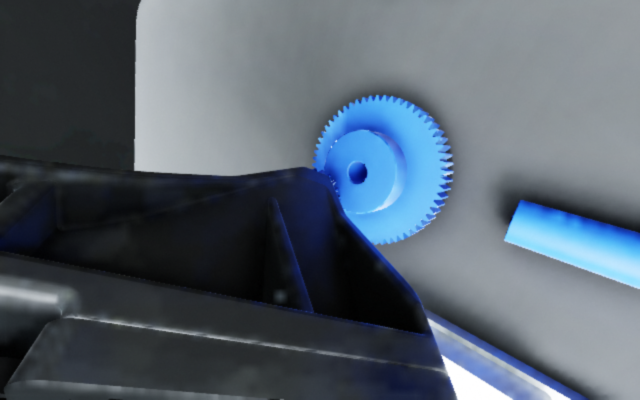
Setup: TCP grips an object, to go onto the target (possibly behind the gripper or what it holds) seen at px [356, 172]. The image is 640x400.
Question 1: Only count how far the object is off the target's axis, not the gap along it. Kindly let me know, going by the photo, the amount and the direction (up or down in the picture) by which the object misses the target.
Down, 7.3 mm

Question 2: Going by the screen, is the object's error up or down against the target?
The error is down on the screen.

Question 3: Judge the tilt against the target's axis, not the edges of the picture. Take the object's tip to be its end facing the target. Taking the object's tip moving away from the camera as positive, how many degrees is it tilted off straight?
7°

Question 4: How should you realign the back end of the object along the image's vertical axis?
Tilt it up

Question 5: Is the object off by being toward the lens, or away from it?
Away from the lens, 17.9 mm.

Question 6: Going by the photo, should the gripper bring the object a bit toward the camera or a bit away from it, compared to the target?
A bit toward the camera, 17.9 mm.
